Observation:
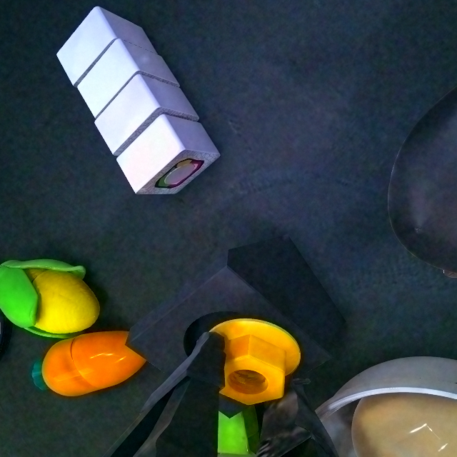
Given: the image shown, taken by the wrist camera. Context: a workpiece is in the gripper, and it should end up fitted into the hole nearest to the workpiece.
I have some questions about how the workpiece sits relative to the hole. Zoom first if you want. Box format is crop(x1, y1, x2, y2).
crop(150, 187, 420, 457)
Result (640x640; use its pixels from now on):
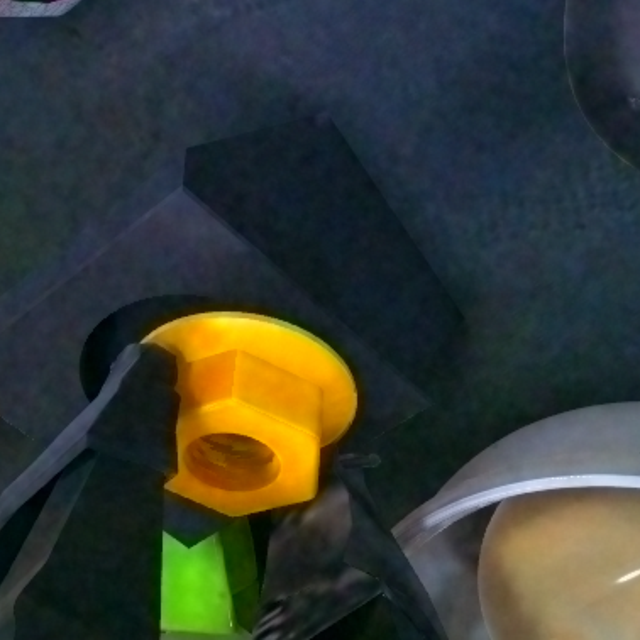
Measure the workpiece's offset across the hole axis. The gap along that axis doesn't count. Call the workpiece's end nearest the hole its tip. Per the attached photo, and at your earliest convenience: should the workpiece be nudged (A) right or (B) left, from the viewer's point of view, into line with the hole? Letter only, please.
B
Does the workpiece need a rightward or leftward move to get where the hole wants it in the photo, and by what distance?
Leftward, 8.9 mm
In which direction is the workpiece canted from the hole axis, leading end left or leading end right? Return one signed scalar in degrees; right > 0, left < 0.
5
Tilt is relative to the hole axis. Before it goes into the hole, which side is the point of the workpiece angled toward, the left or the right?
It's angled toward the right.
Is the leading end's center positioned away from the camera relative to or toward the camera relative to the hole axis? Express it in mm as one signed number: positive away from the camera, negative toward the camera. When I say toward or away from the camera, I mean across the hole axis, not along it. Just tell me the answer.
-14.9
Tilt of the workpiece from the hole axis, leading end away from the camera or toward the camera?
toward
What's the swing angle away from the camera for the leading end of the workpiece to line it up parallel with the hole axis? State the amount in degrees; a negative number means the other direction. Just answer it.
6
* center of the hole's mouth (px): (184, 376)
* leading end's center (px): (240, 390)
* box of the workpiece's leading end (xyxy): [127, 311, 355, 460]
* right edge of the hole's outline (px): (291, 381)
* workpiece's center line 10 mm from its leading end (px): (233, 447)
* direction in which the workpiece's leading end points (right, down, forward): [0.13, -0.59, 0.79]
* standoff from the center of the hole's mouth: 17.1 mm
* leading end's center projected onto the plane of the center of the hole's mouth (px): (240, 312)
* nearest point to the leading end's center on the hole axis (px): (179, 456)
